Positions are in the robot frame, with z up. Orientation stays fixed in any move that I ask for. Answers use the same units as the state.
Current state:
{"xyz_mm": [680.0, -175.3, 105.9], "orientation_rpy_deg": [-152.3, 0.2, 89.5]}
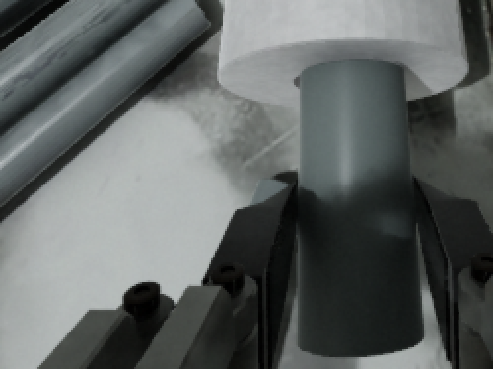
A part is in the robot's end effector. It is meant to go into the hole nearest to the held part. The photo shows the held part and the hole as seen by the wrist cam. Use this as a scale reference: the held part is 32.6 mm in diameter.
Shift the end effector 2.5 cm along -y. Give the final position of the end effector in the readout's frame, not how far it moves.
[680.0, -200.3, 105.9]
